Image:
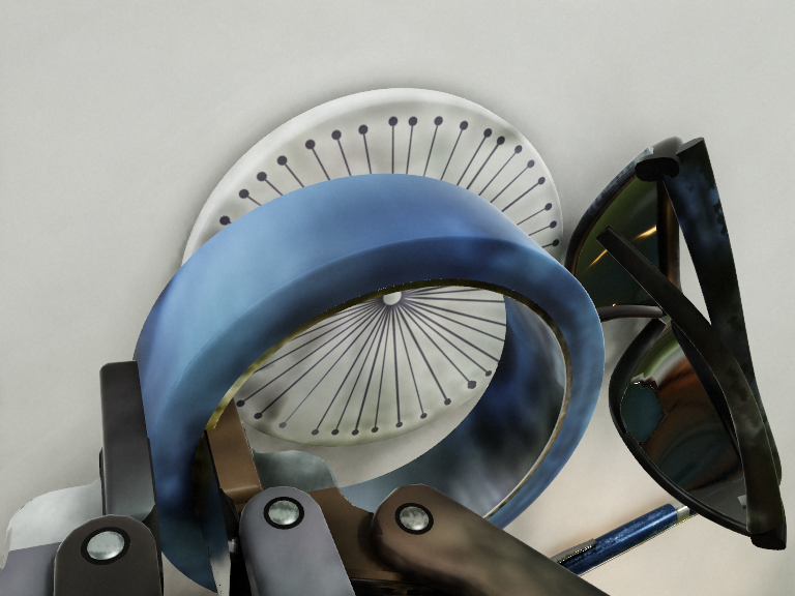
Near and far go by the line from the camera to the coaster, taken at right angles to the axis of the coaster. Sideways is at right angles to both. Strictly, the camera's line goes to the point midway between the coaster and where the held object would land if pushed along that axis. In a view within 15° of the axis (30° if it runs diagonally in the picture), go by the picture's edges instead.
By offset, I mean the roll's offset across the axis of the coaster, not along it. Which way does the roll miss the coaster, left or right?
left
